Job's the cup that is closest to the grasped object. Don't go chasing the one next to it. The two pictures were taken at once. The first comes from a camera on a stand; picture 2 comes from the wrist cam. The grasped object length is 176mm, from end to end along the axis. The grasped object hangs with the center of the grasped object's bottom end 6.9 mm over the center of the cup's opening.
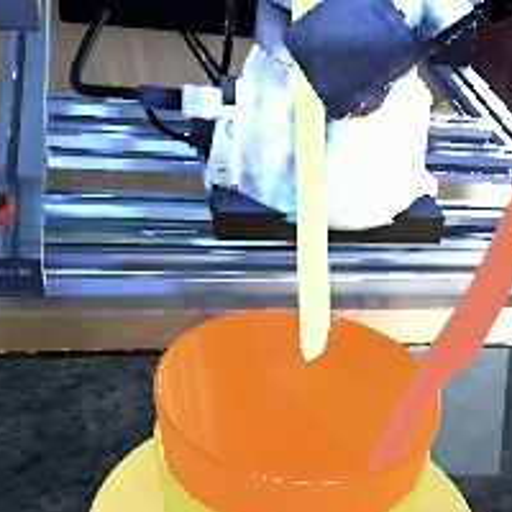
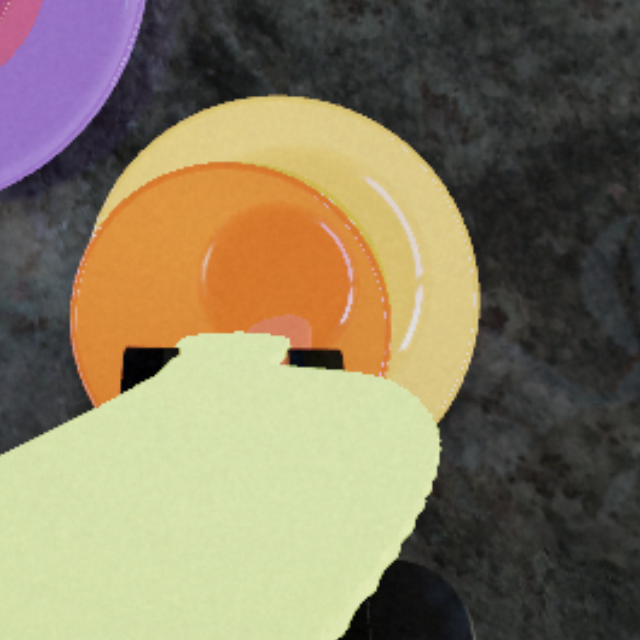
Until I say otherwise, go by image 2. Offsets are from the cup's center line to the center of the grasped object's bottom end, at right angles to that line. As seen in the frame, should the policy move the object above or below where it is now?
Above

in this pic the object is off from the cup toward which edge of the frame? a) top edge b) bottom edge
b

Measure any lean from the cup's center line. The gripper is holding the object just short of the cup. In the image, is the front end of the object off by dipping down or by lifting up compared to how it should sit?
down

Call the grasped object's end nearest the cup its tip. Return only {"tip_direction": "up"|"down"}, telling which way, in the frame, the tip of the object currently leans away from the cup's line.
{"tip_direction": "down"}

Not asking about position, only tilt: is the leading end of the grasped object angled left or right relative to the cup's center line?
left

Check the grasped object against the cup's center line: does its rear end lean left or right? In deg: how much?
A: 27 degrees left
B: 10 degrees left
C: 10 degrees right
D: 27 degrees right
C

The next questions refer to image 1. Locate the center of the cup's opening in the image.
[302, 387]

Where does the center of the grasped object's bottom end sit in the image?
[313, 357]

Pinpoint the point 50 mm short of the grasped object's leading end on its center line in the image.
[306, 165]

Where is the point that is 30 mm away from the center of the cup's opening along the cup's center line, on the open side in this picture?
[312, 289]

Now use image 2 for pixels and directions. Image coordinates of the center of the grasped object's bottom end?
[238, 340]

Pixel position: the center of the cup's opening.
[225, 327]

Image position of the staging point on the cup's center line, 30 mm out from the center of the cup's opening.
[193, 353]

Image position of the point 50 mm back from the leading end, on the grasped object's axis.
[230, 351]

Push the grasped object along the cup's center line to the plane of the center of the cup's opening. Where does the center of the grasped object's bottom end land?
[244, 334]

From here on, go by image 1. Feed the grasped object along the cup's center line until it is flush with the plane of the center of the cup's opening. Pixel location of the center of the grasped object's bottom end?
[310, 378]

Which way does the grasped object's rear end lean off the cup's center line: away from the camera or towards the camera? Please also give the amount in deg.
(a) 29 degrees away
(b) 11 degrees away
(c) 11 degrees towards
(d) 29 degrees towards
b

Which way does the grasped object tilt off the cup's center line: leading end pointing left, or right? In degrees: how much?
right, 8 degrees
